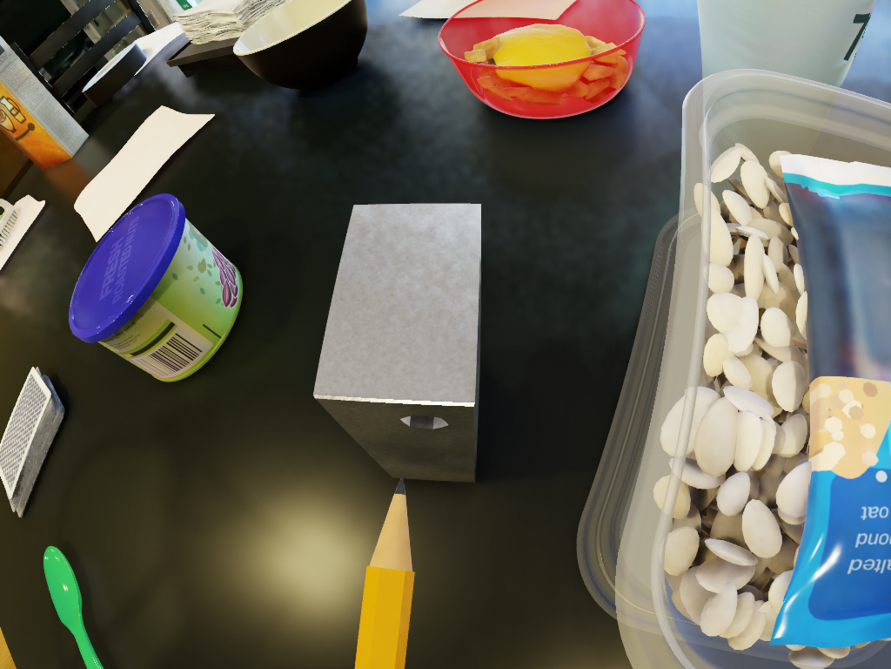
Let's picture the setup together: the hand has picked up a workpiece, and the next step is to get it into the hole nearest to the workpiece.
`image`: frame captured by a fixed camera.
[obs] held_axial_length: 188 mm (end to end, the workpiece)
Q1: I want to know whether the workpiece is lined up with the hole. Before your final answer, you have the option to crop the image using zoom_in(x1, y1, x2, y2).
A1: zoom_in(270, 280, 630, 640)
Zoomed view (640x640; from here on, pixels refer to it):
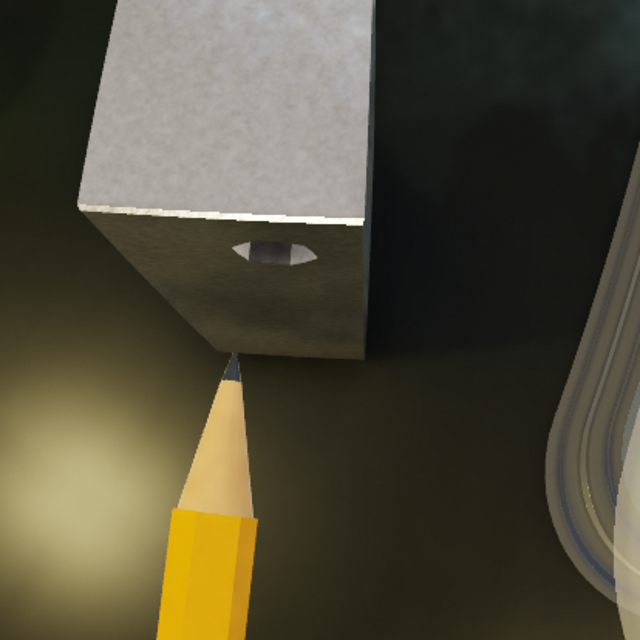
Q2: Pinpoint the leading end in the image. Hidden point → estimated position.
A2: (235, 352)
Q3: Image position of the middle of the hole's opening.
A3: (275, 253)
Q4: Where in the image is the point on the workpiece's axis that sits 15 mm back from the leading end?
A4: (216, 503)
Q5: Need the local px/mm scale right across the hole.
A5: 8.7
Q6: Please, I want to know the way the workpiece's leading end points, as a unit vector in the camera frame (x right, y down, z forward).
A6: [0.09, -0.86, 0.50]
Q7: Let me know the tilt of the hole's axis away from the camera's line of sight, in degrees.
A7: 74 degrees
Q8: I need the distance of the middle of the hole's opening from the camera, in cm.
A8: 9.4 cm
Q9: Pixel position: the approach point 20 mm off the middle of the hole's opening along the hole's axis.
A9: (261, 427)
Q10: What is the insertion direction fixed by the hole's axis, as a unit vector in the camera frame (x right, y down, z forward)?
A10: [0.06, -0.89, 0.46]
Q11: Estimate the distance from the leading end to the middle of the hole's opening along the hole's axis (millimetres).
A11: 13.6 mm
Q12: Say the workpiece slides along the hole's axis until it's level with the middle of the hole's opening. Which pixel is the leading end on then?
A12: (247, 222)
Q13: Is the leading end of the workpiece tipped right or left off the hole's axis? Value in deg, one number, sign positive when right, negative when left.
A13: 2
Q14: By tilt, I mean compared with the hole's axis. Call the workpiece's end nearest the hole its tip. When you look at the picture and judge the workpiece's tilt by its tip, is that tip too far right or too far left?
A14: The tip is too far right.
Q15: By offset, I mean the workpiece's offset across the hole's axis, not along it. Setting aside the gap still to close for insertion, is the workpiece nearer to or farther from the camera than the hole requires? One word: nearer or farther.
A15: nearer
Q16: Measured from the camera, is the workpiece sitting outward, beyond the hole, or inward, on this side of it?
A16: Inward
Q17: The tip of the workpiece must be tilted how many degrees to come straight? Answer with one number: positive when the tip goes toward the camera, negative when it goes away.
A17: +3°
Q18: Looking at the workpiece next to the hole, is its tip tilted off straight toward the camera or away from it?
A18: Its tip is tilted off away from the camera.
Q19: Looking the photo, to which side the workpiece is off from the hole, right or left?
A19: Left
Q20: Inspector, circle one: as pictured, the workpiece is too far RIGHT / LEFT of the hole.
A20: Left
